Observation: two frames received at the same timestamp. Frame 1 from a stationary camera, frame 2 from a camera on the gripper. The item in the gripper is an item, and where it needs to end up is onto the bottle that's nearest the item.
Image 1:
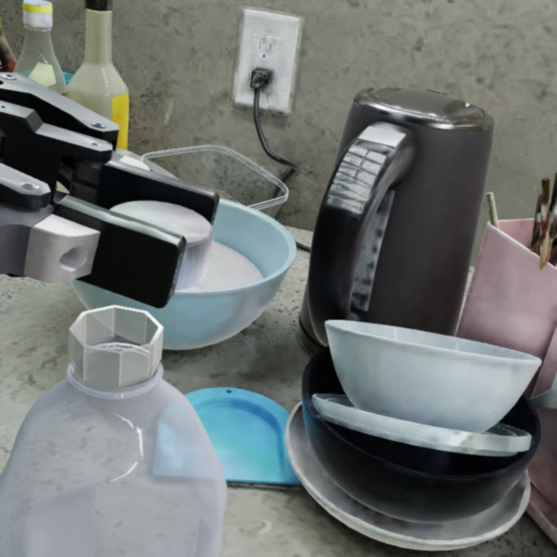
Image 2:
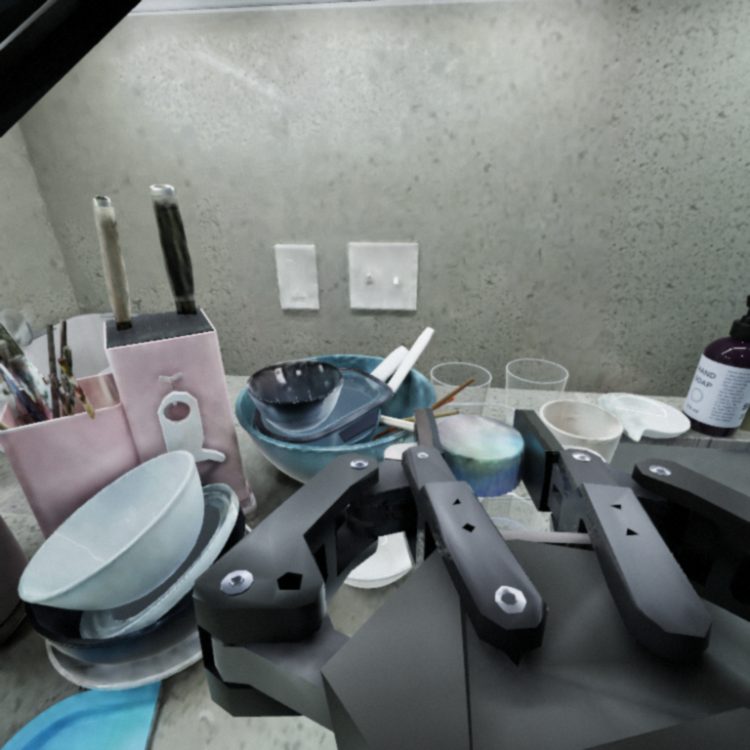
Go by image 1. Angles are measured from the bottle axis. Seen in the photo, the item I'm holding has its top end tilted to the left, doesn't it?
No
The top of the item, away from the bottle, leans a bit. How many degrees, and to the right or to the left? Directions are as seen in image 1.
2.9° to the right
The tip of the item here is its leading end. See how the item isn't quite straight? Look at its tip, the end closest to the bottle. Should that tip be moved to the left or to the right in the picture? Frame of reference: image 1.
Right
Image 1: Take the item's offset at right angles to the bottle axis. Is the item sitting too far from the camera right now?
Yes
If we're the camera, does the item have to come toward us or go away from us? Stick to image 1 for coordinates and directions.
toward us
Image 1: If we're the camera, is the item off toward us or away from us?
away from us
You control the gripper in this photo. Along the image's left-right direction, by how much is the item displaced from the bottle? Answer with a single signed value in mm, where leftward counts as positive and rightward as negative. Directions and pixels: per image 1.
-10 mm
